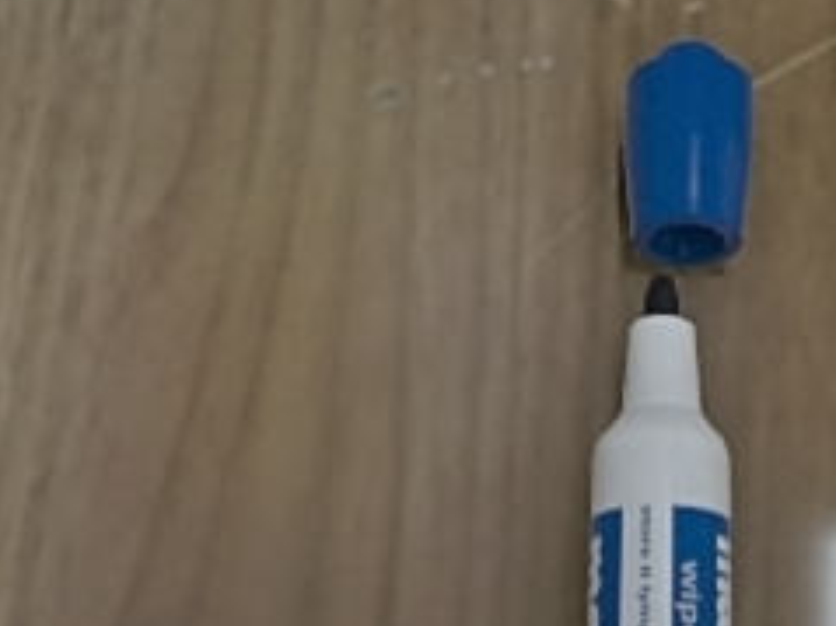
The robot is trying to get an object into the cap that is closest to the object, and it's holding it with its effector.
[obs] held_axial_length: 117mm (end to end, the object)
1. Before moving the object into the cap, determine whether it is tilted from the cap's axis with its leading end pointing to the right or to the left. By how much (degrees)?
1 degree left
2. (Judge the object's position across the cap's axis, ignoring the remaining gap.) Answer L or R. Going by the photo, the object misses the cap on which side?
L
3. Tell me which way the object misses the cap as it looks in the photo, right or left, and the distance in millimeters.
Left, 3.8 millimeters
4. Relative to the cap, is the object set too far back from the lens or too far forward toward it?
Too far back from the lens, 2.6 mm.
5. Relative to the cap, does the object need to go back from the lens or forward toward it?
Forward toward the lens, 2.6 mm.
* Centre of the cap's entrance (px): (686, 243)
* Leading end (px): (658, 271)
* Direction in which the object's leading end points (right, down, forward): [0.02, -0.97, 0.25]
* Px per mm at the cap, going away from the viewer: 3.3
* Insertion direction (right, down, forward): [0.03, -0.97, 0.23]
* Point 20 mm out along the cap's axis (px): (684, 382)
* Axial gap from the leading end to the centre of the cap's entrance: 2.9 mm
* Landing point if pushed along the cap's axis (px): (658, 252)
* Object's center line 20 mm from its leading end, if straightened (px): (655, 408)
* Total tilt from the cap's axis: 1 degree
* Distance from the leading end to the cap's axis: 4.6 mm
